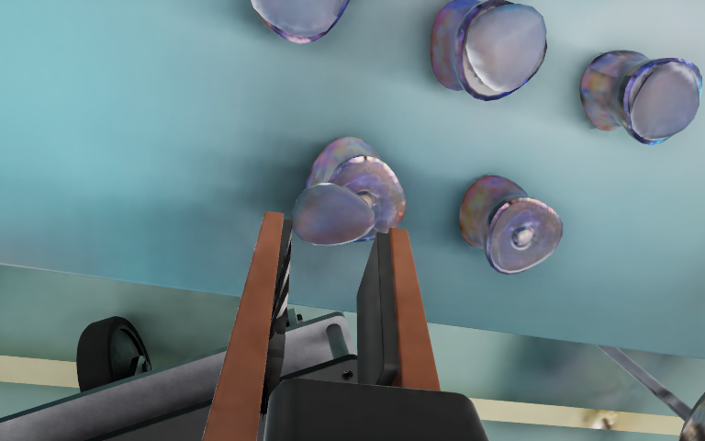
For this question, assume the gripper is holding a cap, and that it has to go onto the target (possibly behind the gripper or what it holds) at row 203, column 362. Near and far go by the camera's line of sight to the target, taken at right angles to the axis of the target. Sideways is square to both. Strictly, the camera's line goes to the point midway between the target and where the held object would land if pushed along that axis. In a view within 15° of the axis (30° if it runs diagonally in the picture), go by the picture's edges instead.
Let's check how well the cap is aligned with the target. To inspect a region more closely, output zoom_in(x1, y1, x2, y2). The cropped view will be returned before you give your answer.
zoom_in(180, 30, 460, 310)
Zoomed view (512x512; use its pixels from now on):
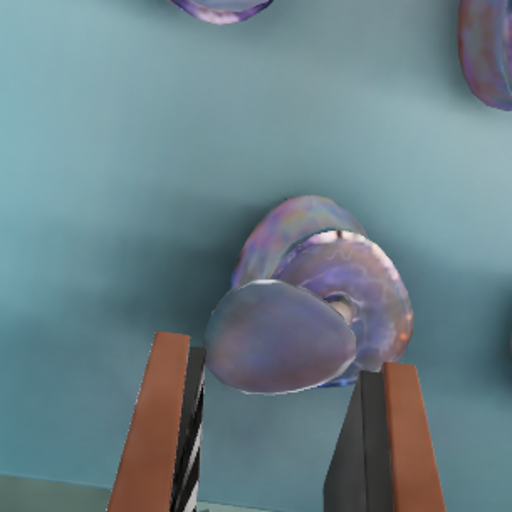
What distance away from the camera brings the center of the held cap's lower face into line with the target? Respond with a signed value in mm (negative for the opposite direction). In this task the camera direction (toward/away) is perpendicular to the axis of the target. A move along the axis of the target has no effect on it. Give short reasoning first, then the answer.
Leading end at [276, 338], target at [334, 317]
Gap along the axis ≈ 6.1 mm
Pushed straight on, it lands at [269, 322]
Its miss has a component of 27.7 px nearer to the camera
Scale that way ≈ 6.75 px/mm
Offset = 27.7 / 6.75 = 4.1 mm
Final answer: 4.1
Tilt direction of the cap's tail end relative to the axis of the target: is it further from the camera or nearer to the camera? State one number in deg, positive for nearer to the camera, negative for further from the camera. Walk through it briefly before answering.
Leading end at [276, 338]
10 mm back along its center line: [275, 394]
If it were straight, that would be at [290, 368]
The difference has a component of 19.5 px further from the camera
At about 7.4 px/mm, that's 19.5 / 7.4 = 2.6 mm
Its tail end leans asin(2.6 / 10) = 15° that way, so its leading end points nearer to the camera
Final answer: -15
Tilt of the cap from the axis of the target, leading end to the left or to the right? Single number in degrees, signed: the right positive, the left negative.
19
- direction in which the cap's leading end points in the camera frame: [-0.01, -0.70, 0.71]
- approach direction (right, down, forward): [-0.20, -0.37, 0.91]
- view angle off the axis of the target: 24 degrees
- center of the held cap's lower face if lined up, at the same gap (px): [344, 333]
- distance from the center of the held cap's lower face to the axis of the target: 9.1 mm
